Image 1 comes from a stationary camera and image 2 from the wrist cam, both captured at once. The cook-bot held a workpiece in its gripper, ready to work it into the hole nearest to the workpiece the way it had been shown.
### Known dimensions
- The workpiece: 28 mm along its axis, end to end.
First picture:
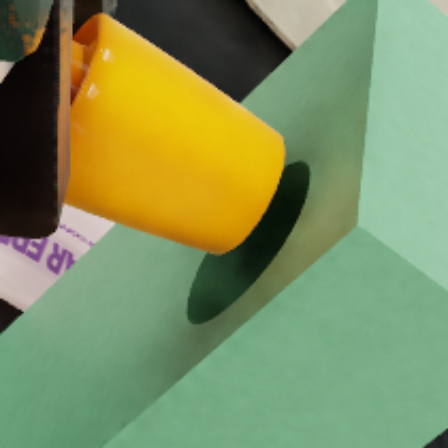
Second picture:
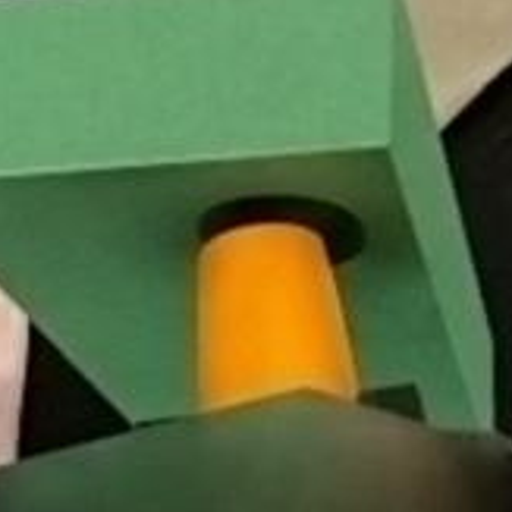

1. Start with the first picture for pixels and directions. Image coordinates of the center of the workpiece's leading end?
(248, 194)
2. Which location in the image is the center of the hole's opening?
(248, 240)
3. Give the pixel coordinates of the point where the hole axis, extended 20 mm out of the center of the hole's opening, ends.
(98, 135)
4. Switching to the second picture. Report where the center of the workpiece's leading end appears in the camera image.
(261, 247)
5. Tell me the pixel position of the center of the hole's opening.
(282, 235)
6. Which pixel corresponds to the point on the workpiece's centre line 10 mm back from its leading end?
(270, 325)
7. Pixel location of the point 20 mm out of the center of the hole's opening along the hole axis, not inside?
(275, 387)
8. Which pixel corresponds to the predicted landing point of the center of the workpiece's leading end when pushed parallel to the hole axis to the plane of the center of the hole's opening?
(262, 221)
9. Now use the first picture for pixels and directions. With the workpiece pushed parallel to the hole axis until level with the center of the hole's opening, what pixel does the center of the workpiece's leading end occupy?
(272, 211)
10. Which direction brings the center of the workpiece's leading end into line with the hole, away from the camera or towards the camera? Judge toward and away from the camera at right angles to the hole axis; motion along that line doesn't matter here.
Away
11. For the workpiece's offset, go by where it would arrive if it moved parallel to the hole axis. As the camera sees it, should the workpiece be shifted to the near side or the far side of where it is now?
the far side
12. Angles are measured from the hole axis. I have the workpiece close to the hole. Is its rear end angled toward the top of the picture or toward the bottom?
Bottom
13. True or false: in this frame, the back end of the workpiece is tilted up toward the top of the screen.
False
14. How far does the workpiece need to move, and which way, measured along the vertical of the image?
4.1 mm toward the bottom
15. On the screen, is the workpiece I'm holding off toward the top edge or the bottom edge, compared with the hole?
top
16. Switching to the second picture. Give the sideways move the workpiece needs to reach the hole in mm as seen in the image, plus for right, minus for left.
+2.5 mm
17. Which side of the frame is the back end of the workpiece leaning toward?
Right
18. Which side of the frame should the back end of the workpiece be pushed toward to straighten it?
Left
